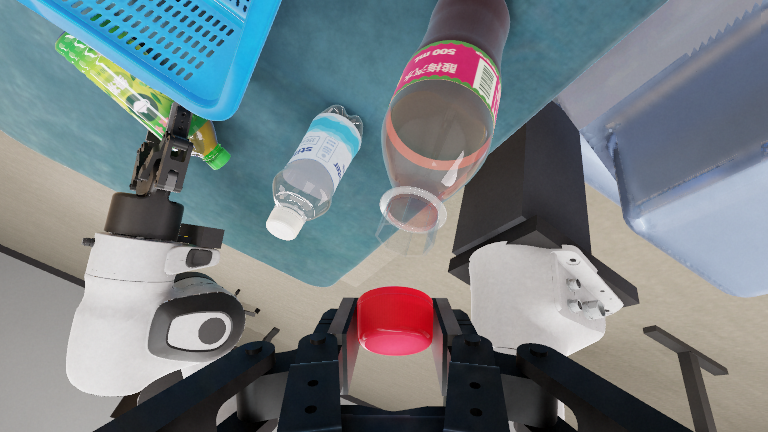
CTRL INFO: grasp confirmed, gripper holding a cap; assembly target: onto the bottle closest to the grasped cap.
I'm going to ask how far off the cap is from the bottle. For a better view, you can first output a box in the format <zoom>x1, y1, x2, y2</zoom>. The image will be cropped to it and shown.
<zoom>300, 190, 480, 370</zoom>
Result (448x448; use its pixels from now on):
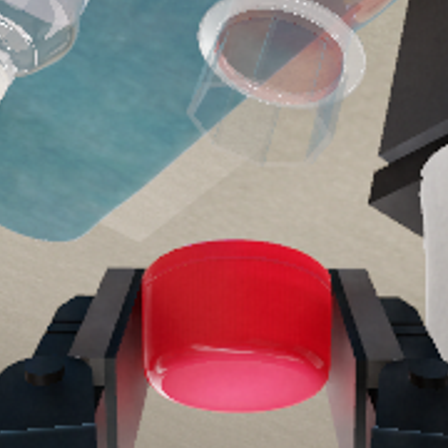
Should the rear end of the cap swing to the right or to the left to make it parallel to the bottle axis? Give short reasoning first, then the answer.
Leading end at [236, 281]
10 mm back along its center line: [236, 339]
If it were straight, that would be at [220, 336]
The difference has a component of 15.6 px to the right
At about 6.17 px/mm, that's 15.6 / 6.17 = 2.5 mm
Its rear end leans asin(2.5 / 10) = 14° that way, so its leading end points to the left
Answer: Left
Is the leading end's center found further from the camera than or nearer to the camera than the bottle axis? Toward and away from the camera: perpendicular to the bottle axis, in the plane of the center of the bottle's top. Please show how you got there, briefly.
Leading end at [236, 281], bottle at [258, 125]
Gap along the axis ≈ 23.5 mm
Pushed straight on, it lands at [268, 168]
Its miss has a component of 38.2 px further from the camera
Scale that way ≈ 3.04 px/mm
Offset = 38.2 / 3.04 = 12.6 mm
Answer: Further
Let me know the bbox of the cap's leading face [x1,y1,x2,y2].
[143, 237, 330, 319]
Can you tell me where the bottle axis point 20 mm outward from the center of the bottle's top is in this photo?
[228, 223]
